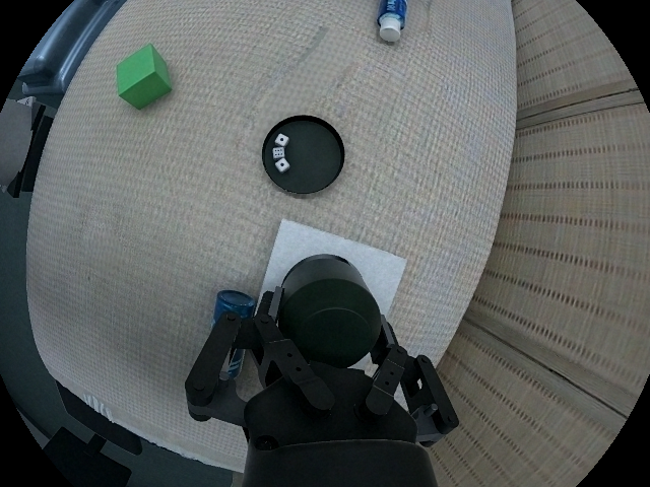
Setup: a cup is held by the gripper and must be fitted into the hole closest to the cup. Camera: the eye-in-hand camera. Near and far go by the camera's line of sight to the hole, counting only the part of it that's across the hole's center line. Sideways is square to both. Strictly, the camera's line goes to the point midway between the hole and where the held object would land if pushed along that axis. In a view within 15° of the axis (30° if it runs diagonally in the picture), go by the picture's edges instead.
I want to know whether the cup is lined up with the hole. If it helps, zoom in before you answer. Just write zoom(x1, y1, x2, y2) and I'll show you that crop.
zoom(210, 200, 380, 370)
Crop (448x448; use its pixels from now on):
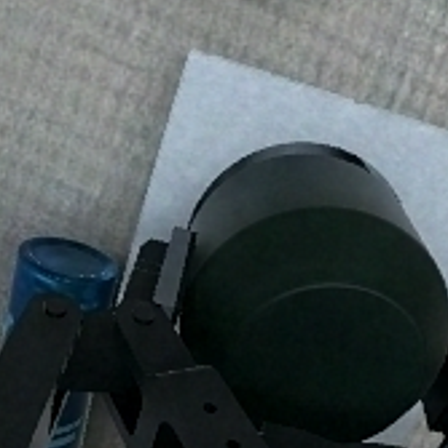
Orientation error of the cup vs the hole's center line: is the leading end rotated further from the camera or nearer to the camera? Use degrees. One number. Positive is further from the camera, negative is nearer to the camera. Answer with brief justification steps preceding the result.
If it were straight, the cup would be seen about 22° from end-on
It's seen about 23° from end-on
Its back end leans 23 - 22 = 1° further from the camera, so its leading end points nearer to the camera
=> -1
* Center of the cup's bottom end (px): [301, 266]
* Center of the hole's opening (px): [299, 254]
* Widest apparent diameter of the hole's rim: 227 px
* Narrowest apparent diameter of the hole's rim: 210 px
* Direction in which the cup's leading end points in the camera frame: [-0.09, -0.15, 0.98]
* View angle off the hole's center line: 21 deg
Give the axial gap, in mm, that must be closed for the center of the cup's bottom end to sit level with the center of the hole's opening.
Can't tell exactly from this far: about 4 to 27 mm. A closer look would settle it.
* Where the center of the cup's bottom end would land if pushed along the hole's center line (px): [297, 258]
